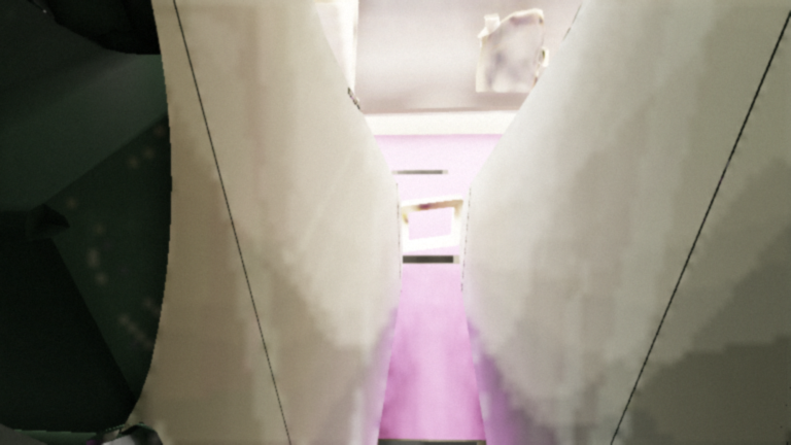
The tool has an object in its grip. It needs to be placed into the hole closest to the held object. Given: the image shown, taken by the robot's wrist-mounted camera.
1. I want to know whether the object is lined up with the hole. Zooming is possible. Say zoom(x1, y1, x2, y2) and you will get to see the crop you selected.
zoom(350, 160, 500, 310)
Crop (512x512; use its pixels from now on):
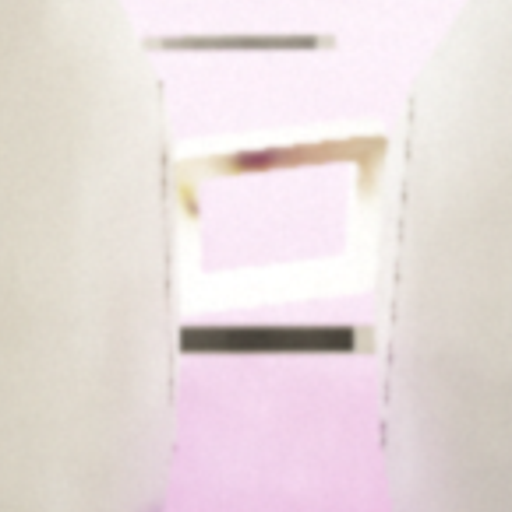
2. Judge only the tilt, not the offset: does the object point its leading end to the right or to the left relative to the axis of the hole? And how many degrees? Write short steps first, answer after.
Leading end at (274, 294)
10 mm back along its center line: (277, 179)
If it were straight, that would be at (276, 160)
The difference has a component of 1.4 px to the right
At about 16.33 px/mm, that's 1.4 / 16.33 = 0.1 mm
Its rear end leans asin(0.1 / 10) = 1° that way, so its leading end points to the left
So: 1 degree left
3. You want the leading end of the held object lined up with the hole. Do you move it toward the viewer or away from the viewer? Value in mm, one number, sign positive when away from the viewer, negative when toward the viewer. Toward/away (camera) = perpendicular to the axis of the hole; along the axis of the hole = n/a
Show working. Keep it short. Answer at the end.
Leading end at (274, 294), hole at (247, 339)
Gap along the axis ≈ 7.5 mm
Pushed straight in, it lands at (272, 386)
Its miss has a component of 47.0 px toward the viewer
Scale that way ≈ 8.46 px/mm
Offset = 47.0 / 8.46 = 5.6 mm
So: 5.6
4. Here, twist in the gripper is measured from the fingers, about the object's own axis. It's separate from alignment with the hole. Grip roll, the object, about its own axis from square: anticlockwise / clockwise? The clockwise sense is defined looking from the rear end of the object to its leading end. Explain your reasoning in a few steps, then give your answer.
Across its leading end, its midline runs from (170, 308) to (376, 281)
Square in the fingers, that would run from (169, 291) to (379, 297)
So it's rolled about 13° anticlockwise
So: Anticlockwise
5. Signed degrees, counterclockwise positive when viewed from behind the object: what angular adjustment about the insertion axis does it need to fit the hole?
-11
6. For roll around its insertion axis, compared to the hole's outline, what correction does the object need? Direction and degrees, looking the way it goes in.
Clockwise 11°
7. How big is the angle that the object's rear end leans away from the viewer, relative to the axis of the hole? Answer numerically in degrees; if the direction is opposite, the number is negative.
-12
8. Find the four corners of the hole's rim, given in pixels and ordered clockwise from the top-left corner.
(141, 327), (354, 327), (357, 351), (139, 351)
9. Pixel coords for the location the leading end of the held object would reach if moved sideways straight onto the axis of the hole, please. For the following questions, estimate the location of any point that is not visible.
(248, 249)
